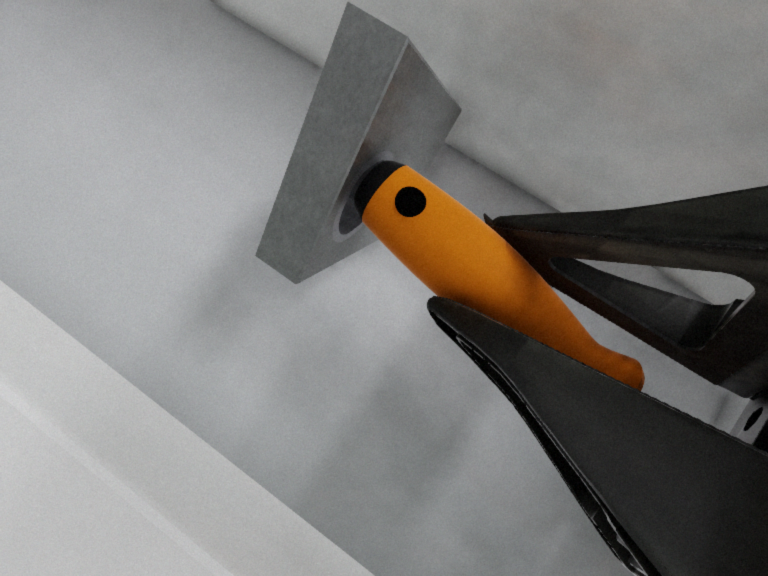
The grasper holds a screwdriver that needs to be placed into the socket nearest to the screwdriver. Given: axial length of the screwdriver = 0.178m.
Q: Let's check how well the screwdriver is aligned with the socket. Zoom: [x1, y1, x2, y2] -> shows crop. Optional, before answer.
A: [240, 0, 600, 360]
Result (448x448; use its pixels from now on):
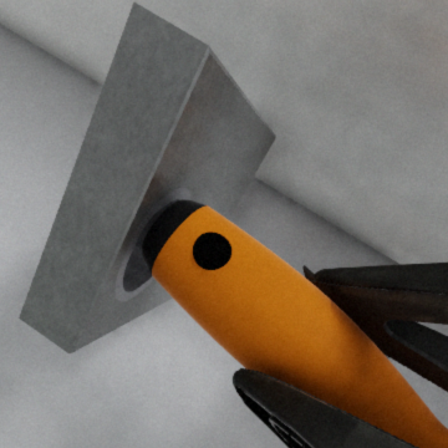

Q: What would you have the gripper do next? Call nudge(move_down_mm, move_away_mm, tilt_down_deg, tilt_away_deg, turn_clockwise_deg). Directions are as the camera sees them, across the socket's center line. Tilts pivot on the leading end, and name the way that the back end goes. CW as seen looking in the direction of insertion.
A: nudge(5.7, 7.5, -7, 1, 0)

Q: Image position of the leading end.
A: (163, 227)

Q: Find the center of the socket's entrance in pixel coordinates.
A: (154, 247)

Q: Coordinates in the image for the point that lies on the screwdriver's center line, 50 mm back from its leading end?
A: (313, 357)

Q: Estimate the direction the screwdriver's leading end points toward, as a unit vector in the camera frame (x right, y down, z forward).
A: [-0.74, -0.67, 0.09]

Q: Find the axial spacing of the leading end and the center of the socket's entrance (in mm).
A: 1.6 mm

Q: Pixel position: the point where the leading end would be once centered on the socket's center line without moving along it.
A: (158, 250)

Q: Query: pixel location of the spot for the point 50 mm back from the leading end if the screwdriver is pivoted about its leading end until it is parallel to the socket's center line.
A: (330, 336)

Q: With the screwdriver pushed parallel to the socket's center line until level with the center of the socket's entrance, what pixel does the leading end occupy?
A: (158, 224)
